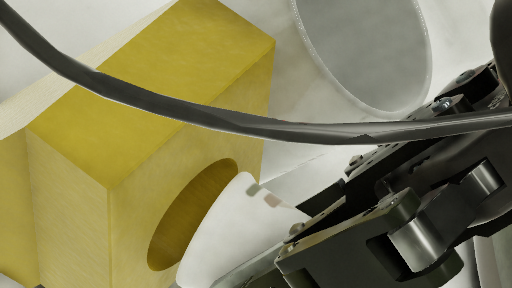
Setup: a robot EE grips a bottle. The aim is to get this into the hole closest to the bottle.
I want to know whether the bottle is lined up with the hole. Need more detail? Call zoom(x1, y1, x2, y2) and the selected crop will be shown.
zoom(110, 98, 300, 288)
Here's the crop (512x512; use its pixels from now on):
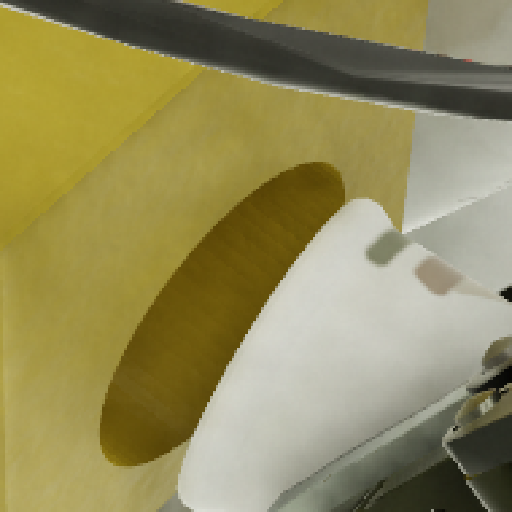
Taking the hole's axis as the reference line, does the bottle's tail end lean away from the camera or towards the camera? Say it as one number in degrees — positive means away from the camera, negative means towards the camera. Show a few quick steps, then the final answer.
If it were straight, the bottle would be seen about 71° from end-on
It's seen about 81° from end-on
Its tail end leans 81 - 71 = 10° away from the camera, so its leading end points towards the camera
Answer: 10
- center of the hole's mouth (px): (224, 315)
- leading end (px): (271, 347)
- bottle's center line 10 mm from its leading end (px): (341, 390)
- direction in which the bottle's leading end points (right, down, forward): [-0.85, -0.50, 0.16]
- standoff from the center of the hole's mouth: 7.2 mm
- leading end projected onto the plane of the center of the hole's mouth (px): (227, 314)
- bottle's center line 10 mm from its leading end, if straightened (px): (333, 394)
